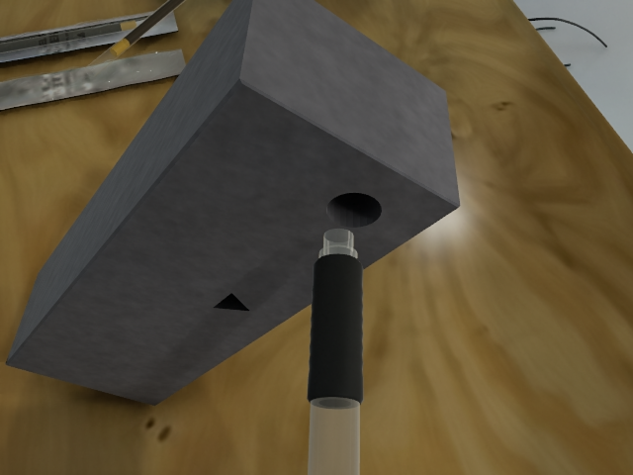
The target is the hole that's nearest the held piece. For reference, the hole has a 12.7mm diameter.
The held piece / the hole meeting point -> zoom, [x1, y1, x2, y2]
[250, 130, 530, 410]
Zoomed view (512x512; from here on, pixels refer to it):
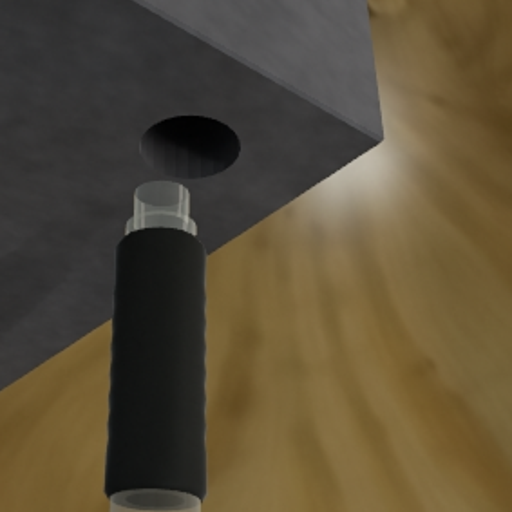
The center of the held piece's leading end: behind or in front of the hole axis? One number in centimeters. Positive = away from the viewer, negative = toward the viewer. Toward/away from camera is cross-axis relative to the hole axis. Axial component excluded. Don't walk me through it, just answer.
-0.1
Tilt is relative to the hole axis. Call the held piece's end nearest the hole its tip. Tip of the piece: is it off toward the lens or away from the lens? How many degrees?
Toward the lens, 7.9°
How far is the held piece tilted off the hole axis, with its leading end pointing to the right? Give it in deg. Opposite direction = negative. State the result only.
+0.1
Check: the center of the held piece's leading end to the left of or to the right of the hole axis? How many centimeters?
Left, 0.3 cm
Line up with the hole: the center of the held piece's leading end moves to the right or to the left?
Right
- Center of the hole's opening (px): (189, 148)
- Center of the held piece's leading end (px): (161, 193)
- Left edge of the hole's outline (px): (139, 147)
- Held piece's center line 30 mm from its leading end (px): (156, 435)
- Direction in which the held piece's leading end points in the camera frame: [0.04, -0.88, 0.47]
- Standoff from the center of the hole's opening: 0.8 cm
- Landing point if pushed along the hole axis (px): (162, 144)
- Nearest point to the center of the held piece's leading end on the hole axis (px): (189, 197)
